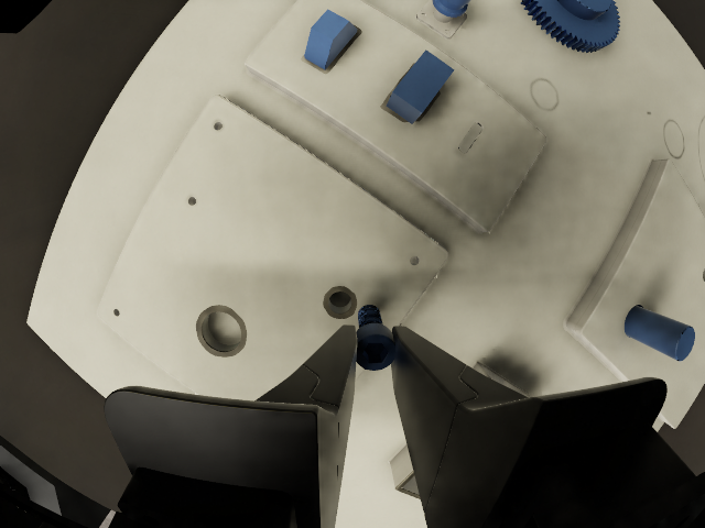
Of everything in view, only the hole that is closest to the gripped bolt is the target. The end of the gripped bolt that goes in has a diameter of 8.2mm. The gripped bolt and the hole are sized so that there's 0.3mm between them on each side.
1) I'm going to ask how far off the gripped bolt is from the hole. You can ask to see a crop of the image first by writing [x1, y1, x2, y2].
[290, 240, 410, 360]
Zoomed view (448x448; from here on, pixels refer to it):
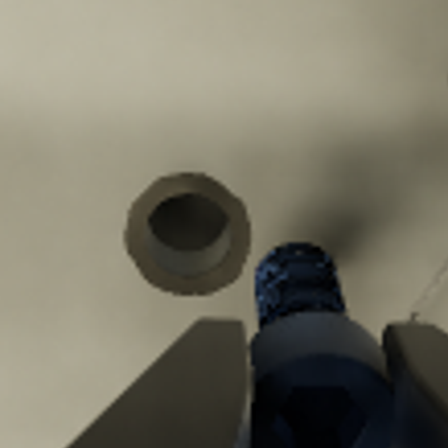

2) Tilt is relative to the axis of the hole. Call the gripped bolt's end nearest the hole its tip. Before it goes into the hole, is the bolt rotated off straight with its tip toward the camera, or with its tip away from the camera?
It's rotated with its tip toward the camera.

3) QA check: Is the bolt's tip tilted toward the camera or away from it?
The tip is tilted 8° toward the camera.

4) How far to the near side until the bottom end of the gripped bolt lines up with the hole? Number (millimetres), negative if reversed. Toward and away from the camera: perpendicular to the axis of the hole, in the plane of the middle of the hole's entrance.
4.9

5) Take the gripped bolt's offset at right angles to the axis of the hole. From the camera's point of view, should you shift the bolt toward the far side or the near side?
The near side

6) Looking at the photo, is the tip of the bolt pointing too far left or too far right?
It's pointing too far right.

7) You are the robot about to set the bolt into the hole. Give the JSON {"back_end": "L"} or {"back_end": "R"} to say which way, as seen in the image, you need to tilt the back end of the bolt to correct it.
{"back_end": "R"}

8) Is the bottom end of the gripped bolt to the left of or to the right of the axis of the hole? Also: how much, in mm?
right, 9.8 mm

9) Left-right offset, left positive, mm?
-9.8 mm
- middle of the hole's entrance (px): (188, 236)
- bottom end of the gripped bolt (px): (295, 277)
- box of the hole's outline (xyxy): [144, 193, 232, 277]
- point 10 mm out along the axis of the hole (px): (188, 263)
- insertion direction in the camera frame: [-0.04, -0.15, 0.99]
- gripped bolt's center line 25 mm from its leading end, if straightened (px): (321, 366)
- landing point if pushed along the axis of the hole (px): (292, 266)
